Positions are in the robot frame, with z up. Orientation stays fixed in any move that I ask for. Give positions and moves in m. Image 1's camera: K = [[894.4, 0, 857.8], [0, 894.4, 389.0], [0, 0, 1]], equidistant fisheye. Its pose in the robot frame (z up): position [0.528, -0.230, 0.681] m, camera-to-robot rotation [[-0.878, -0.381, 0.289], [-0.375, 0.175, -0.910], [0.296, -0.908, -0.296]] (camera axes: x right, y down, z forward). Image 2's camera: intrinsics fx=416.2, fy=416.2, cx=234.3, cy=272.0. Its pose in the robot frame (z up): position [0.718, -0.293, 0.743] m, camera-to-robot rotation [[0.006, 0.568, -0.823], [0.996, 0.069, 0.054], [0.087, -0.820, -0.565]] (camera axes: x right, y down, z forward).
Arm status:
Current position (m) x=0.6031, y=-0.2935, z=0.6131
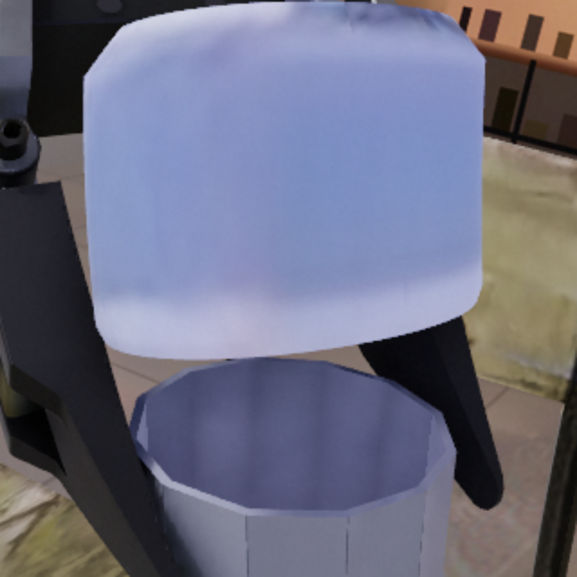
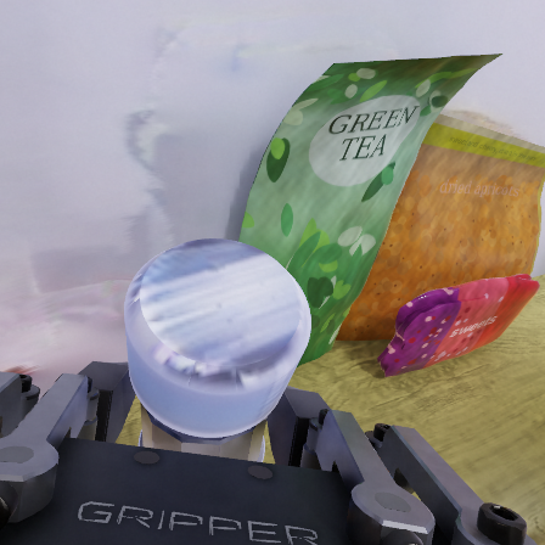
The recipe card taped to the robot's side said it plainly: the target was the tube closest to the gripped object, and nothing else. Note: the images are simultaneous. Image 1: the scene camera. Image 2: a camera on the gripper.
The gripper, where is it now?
x=0.6031, y=-0.2935, z=0.6131
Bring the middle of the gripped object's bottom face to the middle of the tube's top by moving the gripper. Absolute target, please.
x=0.6009, y=-0.2937, z=0.5978
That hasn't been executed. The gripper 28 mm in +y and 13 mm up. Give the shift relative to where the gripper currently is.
x=0.0000, y=0.0280, z=0.0130
